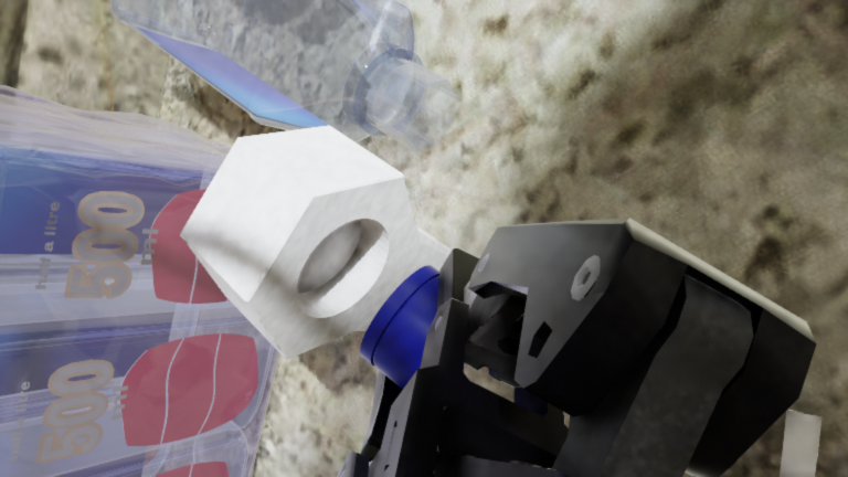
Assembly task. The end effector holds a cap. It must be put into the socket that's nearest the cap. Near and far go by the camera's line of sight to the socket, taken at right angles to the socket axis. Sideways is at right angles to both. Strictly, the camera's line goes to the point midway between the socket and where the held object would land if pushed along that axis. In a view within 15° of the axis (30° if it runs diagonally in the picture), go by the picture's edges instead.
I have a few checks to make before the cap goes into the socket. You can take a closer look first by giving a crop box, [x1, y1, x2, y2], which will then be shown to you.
[300, 190, 530, 420]
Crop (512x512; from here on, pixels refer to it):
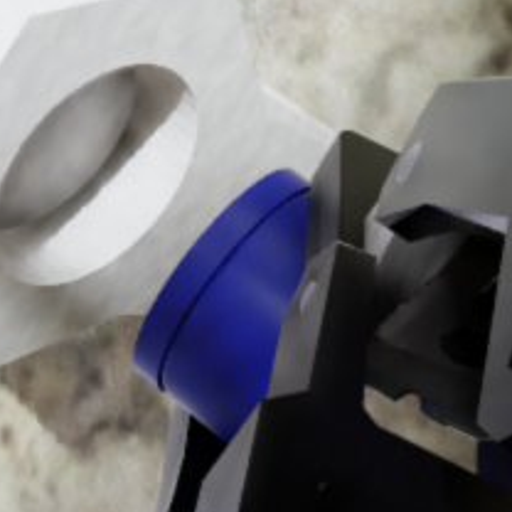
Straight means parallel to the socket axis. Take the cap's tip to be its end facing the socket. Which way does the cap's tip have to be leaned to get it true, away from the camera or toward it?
Away
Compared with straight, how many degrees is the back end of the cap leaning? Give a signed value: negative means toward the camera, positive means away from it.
+14.0°
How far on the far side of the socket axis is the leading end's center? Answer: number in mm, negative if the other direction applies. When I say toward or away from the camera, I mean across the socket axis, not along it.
5.1
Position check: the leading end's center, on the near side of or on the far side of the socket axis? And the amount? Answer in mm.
5.1 mm to the far side
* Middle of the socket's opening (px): [99, 177]
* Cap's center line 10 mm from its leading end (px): [280, 319]
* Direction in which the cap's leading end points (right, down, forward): [-0.77, -0.56, 0.30]
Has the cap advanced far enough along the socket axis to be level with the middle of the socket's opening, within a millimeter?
No
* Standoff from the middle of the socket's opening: 19.6 mm
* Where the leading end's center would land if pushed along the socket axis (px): [120, 188]
